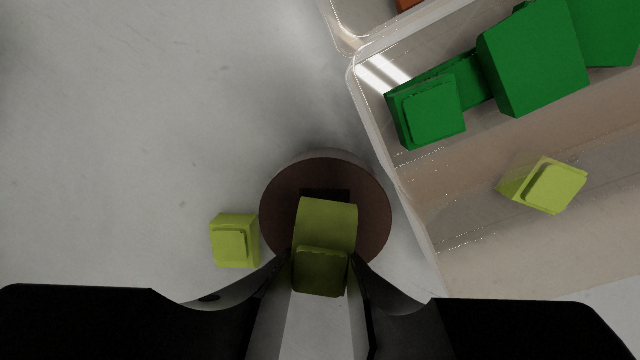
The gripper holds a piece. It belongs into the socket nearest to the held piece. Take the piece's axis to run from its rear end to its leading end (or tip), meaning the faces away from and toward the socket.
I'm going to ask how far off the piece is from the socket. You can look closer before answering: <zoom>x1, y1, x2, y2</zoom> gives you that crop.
<zoom>250, 160, 390, 300</zoom>
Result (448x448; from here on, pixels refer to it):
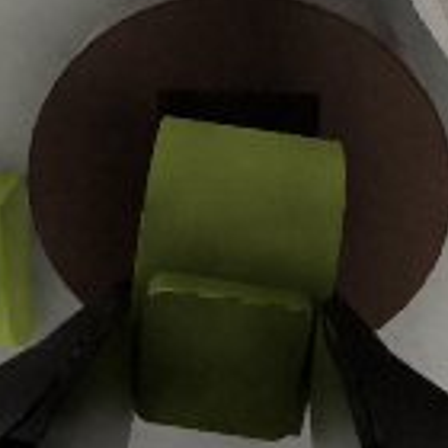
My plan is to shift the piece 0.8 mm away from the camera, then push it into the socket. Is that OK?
Not yet. Roll the piece 7.5 degrees counterclockwise, as seen from its rear end. Then make that move, and push it straight in.
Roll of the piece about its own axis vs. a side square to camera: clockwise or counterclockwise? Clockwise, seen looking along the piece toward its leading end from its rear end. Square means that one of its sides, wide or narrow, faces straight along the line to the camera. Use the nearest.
clockwise
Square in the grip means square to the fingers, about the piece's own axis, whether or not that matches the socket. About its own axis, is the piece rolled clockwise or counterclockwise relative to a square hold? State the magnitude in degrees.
8.3 degrees clockwise
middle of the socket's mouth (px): [236, 199]
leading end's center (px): [233, 246]
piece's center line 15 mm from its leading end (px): [229, 293]
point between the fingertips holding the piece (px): [224, 271]
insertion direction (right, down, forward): [0.07, -0.33, 0.94]
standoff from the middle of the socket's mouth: 18.6 mm
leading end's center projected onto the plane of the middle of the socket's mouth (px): [238, 196]
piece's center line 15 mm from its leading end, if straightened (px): [228, 295]
